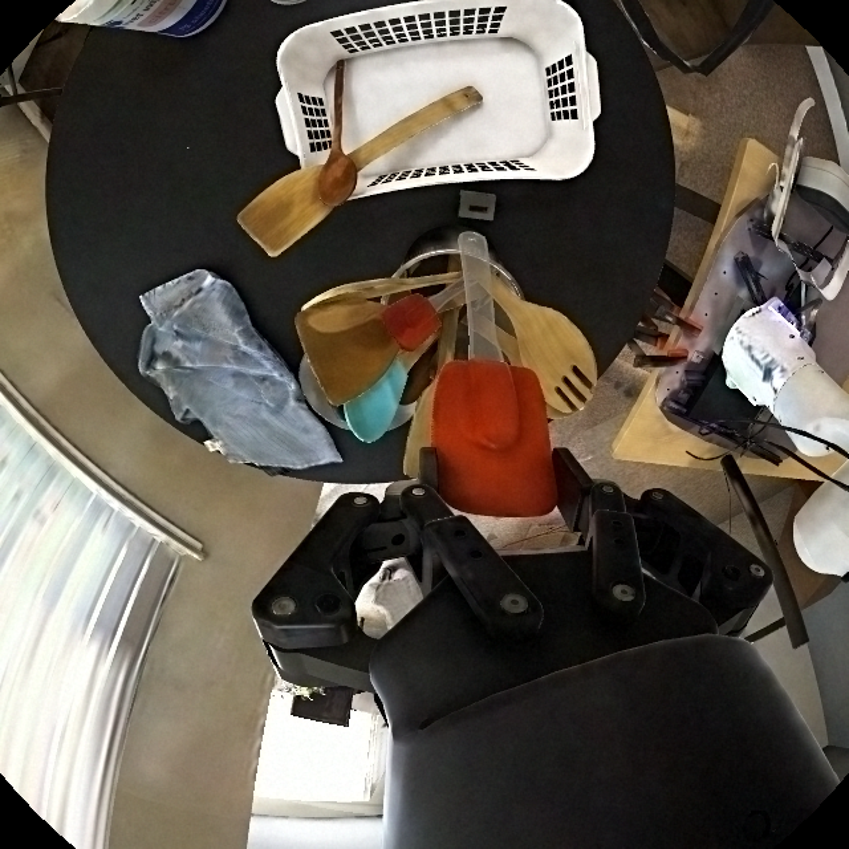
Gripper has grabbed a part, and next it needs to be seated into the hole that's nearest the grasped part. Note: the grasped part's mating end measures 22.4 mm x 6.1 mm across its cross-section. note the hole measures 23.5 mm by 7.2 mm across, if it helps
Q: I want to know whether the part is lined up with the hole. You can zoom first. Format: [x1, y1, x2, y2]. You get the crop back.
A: [370, 150, 510, 290]
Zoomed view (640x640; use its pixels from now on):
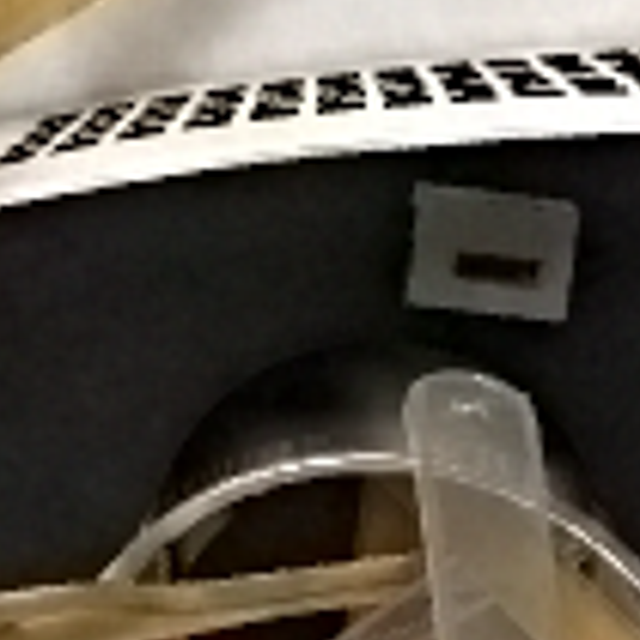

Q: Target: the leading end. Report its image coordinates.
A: (463, 380)

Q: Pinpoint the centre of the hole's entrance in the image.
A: (498, 270)

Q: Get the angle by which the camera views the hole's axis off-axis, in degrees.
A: 10°

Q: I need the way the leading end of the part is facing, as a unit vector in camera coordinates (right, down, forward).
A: [0.04, -0.80, 0.59]

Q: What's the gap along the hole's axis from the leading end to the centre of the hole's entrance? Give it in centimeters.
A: Can't tell exactly when looking along the axis: probably 11.60 to 16.50 cm. A look from the side would settle it.

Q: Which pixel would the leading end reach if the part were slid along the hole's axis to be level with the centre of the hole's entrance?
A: (435, 272)

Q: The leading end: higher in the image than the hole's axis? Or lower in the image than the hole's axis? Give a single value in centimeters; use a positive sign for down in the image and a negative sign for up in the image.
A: 0.16

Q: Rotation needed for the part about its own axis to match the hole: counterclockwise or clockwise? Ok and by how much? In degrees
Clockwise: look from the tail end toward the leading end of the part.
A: 0°

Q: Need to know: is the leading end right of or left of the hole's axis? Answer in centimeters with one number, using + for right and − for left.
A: -1.63

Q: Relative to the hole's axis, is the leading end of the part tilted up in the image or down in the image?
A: up
